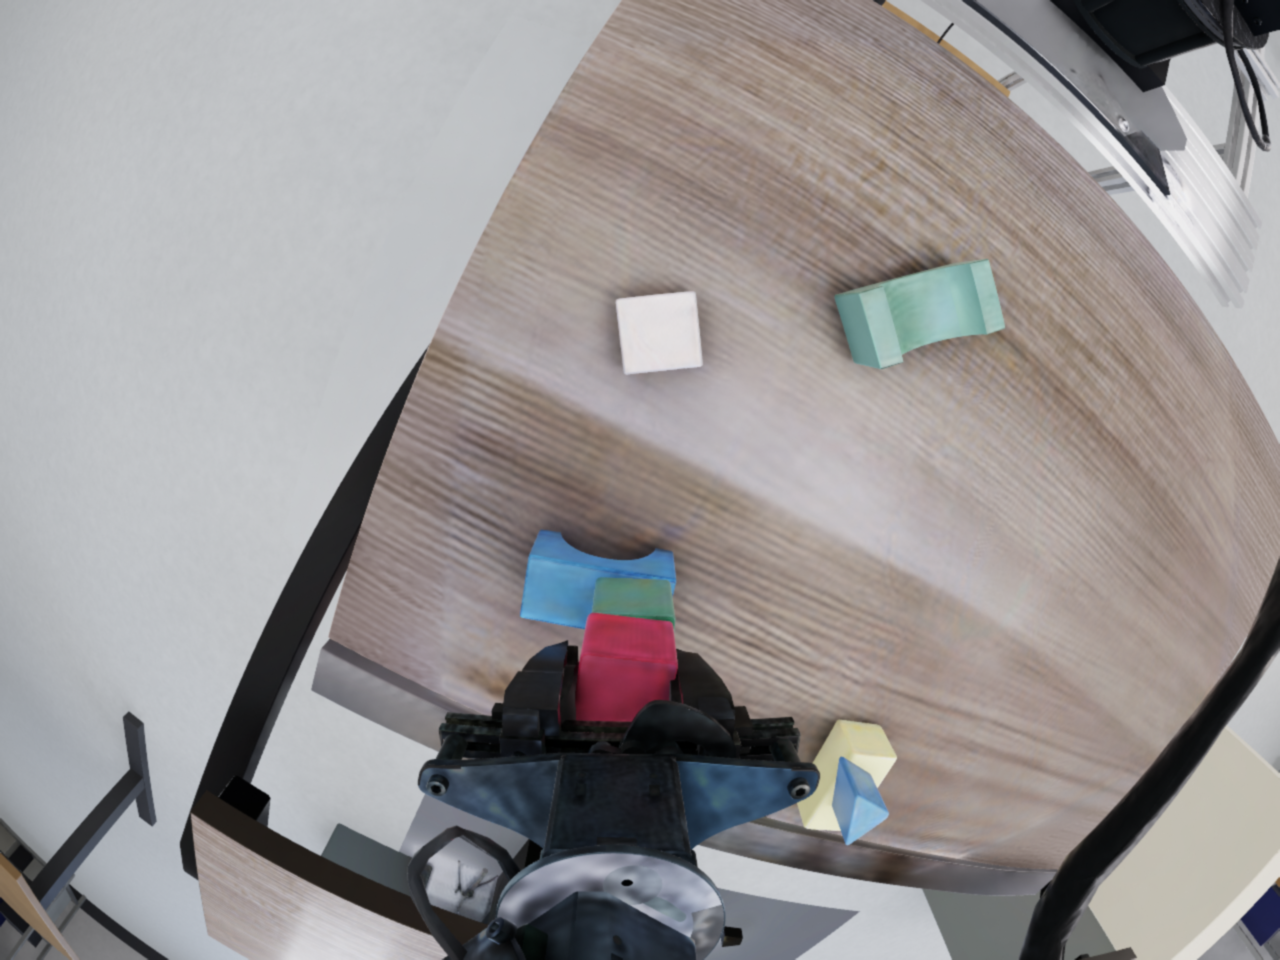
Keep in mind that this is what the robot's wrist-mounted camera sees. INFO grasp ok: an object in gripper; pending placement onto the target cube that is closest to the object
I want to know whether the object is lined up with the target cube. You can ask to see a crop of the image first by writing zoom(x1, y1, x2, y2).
zoom(530, 560, 720, 750)
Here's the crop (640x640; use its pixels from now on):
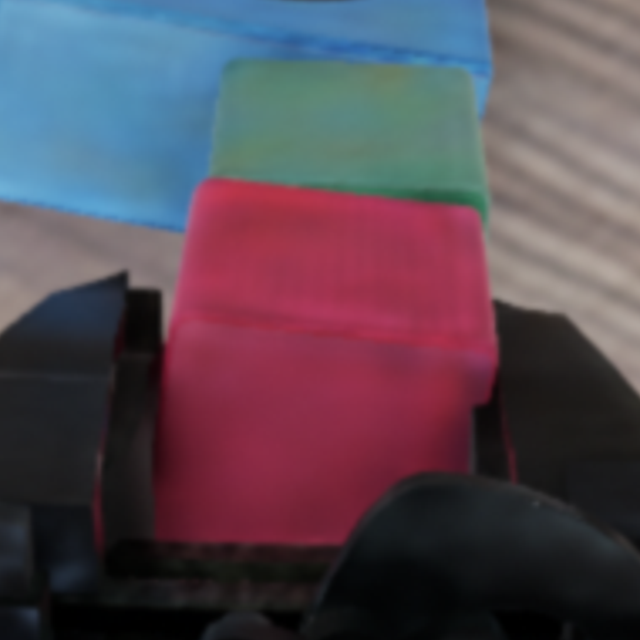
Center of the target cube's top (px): [342, 304]
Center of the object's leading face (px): [319, 313]
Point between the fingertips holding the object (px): [313, 378]
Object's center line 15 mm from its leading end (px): [317, 388]
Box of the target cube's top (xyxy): [202, 177, 493, 420]
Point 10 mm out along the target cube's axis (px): [341, 357]
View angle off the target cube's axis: 33 degrees
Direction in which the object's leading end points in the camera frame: [-0.02, -0.21, 0.98]
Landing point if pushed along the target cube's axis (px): [319, 305]
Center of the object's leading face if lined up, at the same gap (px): [342, 312]
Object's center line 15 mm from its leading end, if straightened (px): [315, 395]
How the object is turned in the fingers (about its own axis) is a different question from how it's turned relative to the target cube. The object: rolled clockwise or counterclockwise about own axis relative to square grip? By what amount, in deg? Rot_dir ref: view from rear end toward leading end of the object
8 degrees clockwise
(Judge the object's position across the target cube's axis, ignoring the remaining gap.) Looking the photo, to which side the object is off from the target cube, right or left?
Left
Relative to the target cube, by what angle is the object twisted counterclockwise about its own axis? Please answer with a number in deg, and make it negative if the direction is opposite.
-6
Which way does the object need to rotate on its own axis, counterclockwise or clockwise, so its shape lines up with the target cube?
Counterclockwise
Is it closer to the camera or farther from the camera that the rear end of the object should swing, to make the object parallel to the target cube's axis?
Farther
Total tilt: 4 degrees
